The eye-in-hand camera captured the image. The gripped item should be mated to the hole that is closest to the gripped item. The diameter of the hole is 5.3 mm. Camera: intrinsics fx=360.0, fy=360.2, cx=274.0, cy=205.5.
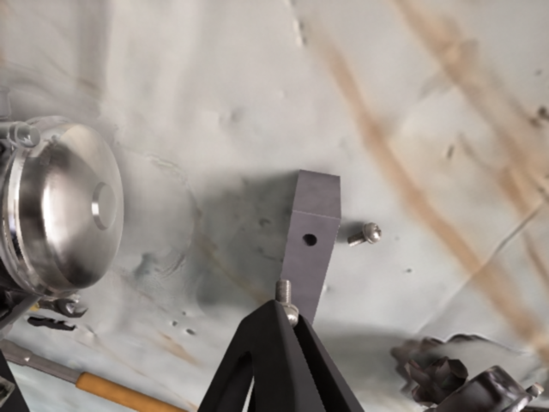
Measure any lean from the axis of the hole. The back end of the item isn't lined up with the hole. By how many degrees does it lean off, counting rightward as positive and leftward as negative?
+6.3°
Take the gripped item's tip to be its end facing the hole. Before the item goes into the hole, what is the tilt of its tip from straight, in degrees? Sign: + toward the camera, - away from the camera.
+6.9°
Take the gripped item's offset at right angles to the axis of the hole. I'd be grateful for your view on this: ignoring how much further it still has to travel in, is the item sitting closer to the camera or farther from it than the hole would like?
farther
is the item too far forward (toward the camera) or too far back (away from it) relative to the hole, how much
too far back, 2.2 mm
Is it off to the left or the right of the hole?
left
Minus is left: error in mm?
-6.5 mm
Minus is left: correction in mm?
6.5 mm
